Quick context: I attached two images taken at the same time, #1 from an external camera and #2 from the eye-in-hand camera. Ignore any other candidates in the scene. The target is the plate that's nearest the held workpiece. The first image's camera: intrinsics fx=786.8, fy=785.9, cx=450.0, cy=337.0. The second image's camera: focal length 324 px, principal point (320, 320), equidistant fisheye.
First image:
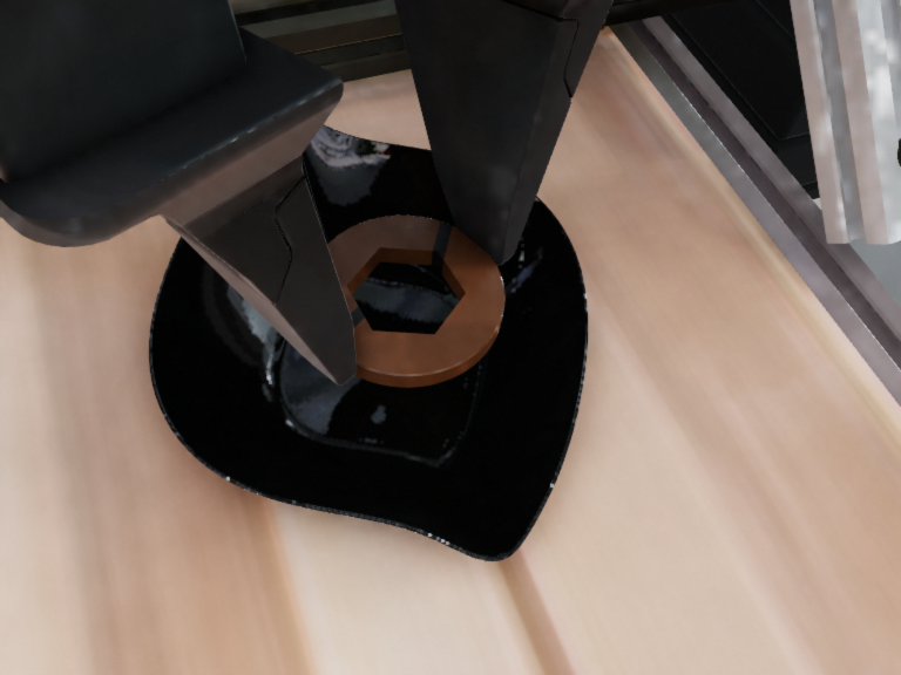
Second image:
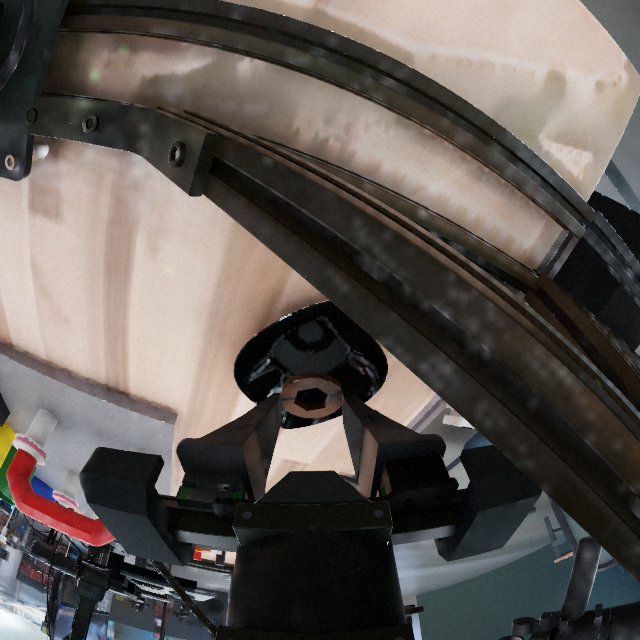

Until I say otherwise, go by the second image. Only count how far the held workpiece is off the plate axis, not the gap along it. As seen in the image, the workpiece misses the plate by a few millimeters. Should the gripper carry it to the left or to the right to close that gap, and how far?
To the left, 0.6 mm
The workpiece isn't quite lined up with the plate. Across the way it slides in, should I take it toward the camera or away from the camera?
toward
